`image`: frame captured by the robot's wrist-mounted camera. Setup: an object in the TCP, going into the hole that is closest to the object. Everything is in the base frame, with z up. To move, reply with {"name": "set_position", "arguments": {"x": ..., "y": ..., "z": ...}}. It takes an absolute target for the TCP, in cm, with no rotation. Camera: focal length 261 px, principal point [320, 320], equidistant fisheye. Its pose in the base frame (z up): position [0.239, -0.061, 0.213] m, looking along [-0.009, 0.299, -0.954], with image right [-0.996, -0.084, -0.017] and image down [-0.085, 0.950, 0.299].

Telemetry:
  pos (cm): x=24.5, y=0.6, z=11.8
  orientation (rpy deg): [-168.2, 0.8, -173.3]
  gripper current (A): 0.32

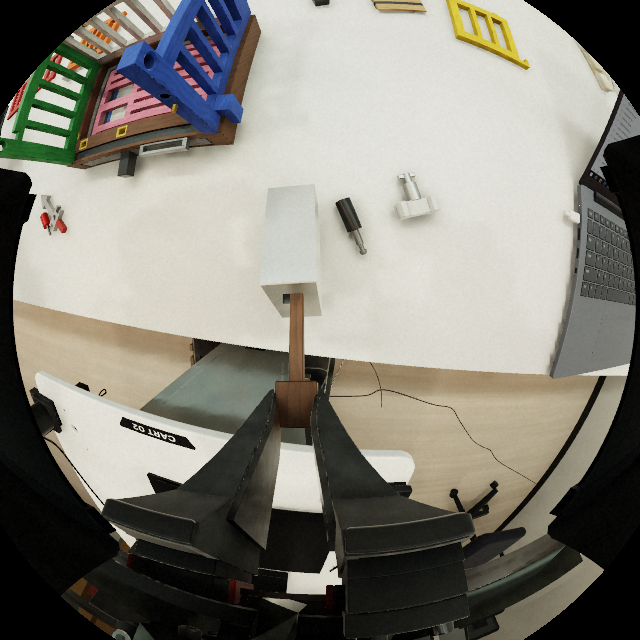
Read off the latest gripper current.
0.32 A
